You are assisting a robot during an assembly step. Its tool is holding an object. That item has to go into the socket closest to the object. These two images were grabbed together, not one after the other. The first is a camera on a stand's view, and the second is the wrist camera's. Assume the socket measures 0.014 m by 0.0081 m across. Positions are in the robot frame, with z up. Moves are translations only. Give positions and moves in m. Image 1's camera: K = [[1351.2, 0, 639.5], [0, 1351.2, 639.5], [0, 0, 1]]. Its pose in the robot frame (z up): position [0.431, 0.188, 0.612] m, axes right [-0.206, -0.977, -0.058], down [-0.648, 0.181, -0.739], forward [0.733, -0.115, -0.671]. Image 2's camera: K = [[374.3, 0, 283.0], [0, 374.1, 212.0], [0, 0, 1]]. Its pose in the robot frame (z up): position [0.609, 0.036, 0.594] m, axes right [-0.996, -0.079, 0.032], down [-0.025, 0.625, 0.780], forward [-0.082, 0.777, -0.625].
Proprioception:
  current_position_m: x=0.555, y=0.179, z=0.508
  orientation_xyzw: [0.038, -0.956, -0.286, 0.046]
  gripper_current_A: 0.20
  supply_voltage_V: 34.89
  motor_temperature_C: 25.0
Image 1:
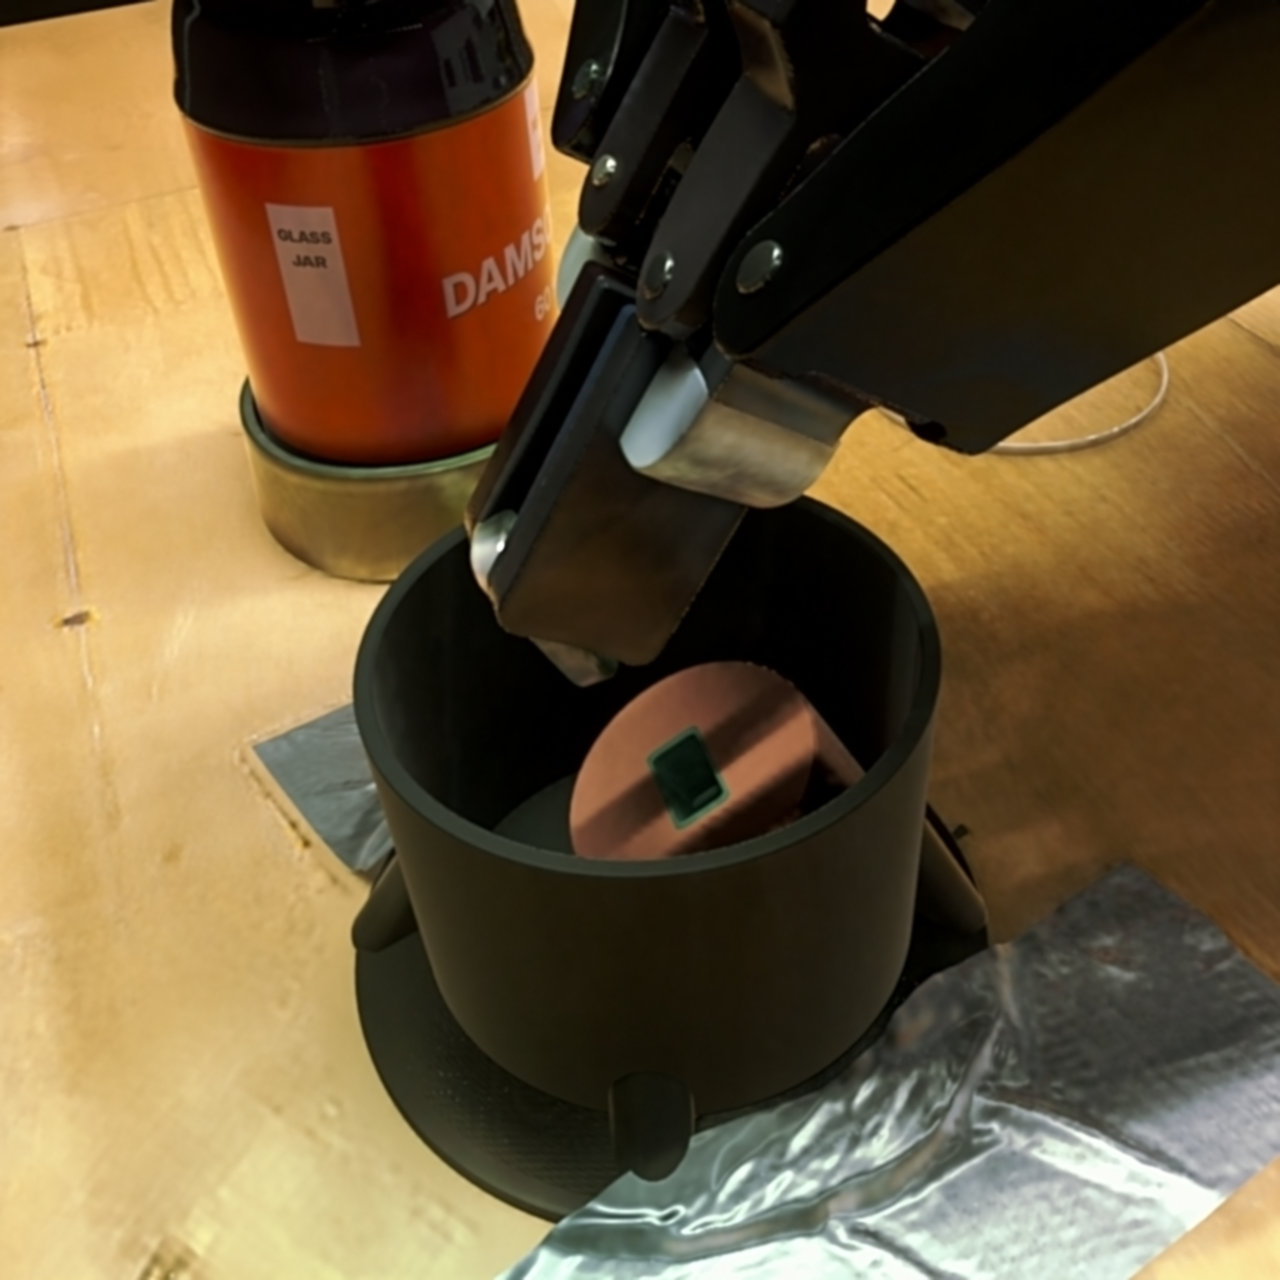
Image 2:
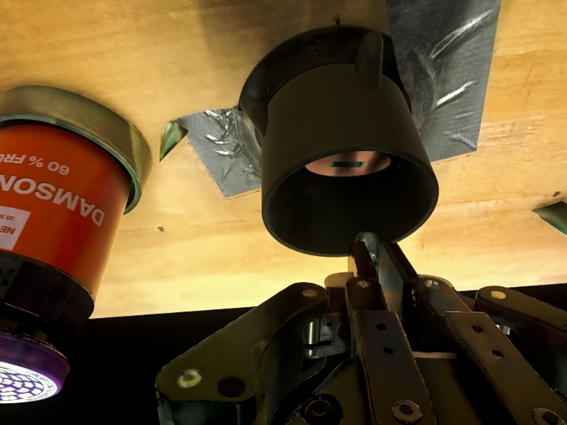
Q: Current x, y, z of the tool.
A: x=0.555, y=0.179, z=0.508
